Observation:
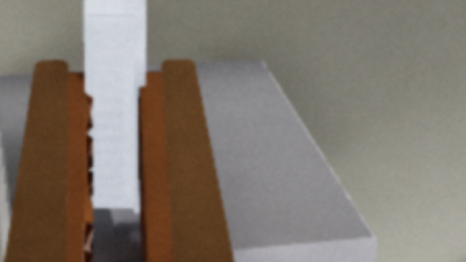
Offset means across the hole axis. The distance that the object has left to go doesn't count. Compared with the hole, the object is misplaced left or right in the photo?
Left
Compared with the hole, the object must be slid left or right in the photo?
Right
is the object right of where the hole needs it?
no
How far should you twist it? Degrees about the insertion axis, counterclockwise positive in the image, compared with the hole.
+8.6
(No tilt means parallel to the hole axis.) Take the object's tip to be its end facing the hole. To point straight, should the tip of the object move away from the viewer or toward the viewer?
toward
